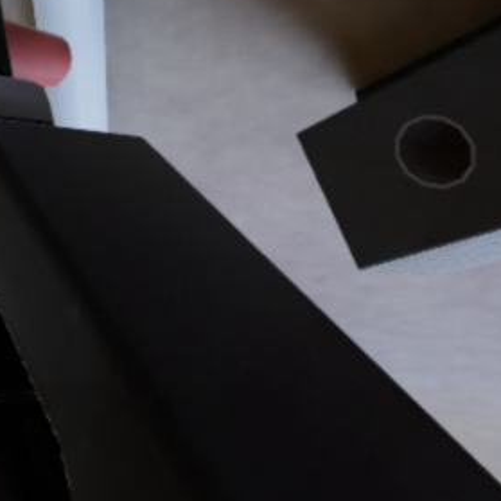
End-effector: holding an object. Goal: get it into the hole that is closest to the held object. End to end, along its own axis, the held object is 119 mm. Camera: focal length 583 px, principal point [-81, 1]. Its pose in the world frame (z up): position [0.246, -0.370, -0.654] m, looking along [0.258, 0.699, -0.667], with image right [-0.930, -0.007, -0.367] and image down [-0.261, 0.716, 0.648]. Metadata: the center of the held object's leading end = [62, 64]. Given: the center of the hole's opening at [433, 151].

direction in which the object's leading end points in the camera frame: [0.93, 0.25, 0.26]
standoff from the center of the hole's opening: 115.1 mm
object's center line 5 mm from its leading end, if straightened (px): [43, 60]
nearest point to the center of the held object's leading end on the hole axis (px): [71, 88]
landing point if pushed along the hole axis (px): [413, 129]
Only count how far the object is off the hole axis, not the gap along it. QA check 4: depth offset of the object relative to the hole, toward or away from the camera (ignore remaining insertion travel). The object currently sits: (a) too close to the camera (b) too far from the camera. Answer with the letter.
b
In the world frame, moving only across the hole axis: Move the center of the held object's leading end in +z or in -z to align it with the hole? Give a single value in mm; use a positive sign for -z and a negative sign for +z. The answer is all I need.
-6.5
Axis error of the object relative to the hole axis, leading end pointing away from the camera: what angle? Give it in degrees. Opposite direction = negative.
-1
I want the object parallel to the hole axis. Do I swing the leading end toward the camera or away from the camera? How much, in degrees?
1° away
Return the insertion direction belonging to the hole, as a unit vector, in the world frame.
[-0.85, 0.33, -0.41]
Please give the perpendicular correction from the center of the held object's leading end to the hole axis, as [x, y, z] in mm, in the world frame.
[-3.3, -0.4, 6.5]
